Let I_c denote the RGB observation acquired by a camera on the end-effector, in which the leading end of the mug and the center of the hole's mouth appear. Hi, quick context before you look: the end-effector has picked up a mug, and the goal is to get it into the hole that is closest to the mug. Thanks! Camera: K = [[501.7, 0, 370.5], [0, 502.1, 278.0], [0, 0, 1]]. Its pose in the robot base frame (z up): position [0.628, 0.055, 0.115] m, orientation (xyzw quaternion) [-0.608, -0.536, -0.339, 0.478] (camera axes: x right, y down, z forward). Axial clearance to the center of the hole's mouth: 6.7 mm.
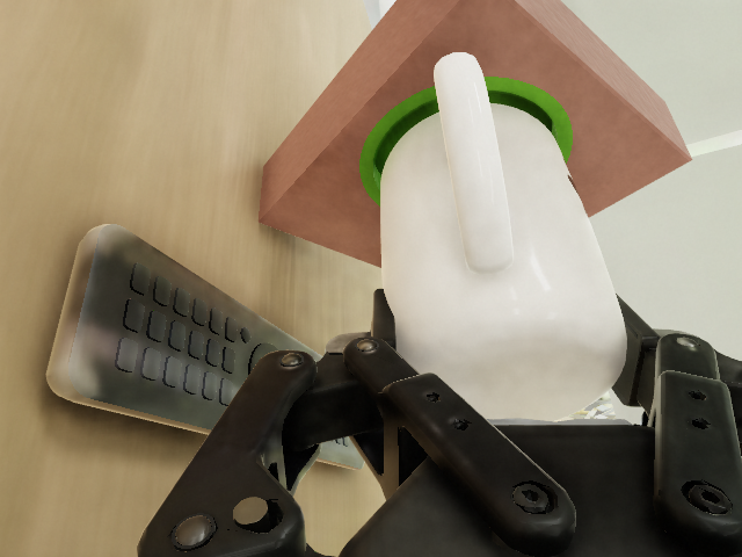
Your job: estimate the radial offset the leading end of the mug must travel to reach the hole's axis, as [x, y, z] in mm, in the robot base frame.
[-1.4, -2.9, -0.6]

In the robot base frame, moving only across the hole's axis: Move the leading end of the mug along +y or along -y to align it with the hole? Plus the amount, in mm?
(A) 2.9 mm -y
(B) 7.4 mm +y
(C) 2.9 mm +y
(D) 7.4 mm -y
A

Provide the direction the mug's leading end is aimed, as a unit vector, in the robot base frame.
[-0.80, 0.60, -0.04]

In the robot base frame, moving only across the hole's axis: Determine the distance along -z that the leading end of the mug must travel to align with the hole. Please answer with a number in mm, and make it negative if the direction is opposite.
0.6

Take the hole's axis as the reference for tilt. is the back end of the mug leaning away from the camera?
no

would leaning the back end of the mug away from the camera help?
yes

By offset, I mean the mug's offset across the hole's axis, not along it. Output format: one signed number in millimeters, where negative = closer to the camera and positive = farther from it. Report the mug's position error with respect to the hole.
3.1
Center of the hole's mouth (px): (463, 165)
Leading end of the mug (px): (468, 182)
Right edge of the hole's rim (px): (558, 145)
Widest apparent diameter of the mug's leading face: 182 px
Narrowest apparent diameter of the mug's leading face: 139 px
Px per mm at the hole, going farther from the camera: 1.7
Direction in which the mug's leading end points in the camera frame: [0.00, -0.75, 0.66]
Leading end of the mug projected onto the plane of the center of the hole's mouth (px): (466, 169)
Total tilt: 11.0 degrees
